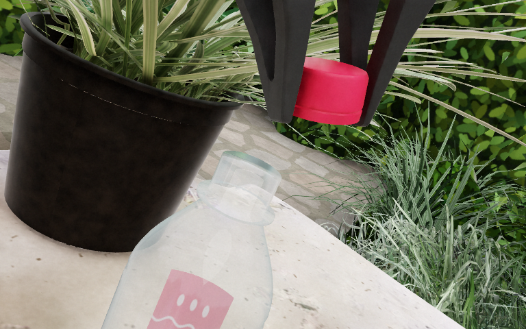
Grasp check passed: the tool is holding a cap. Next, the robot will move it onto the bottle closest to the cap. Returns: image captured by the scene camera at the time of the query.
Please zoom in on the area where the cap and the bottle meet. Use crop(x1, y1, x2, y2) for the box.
crop(150, 40, 370, 260)
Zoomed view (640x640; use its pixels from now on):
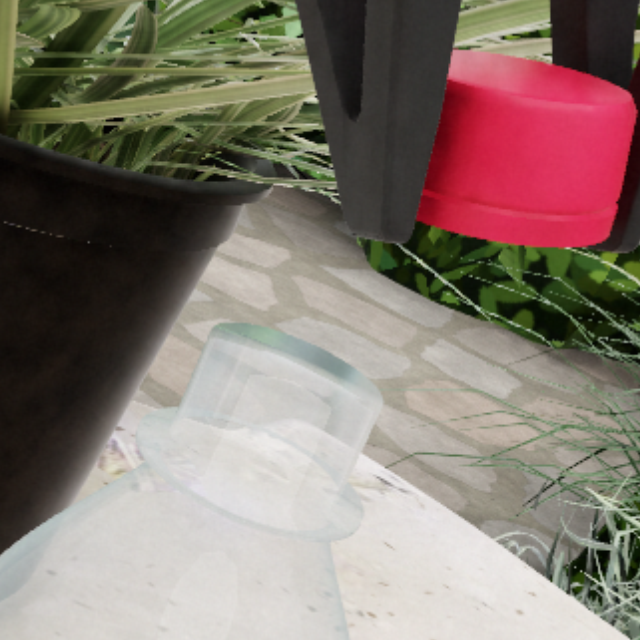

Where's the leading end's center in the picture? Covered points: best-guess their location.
(490,208)

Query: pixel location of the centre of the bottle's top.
(297,366)

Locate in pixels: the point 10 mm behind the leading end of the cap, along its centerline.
(505,134)

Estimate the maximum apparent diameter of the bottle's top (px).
188

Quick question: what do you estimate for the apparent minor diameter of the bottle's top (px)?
56

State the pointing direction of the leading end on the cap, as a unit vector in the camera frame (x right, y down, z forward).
[-0.16, 0.92, 0.35]

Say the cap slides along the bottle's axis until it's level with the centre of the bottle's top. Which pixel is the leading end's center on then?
(402,397)

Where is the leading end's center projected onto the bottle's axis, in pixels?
(384,169)

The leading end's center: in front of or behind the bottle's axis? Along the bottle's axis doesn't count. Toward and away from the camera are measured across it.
behind

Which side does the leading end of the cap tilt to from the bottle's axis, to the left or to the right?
right

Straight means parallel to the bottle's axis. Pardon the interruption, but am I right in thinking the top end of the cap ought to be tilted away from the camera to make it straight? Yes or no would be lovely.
Yes

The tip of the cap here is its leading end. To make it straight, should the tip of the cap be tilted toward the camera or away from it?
The tip should be tilted 5° toward the camera.
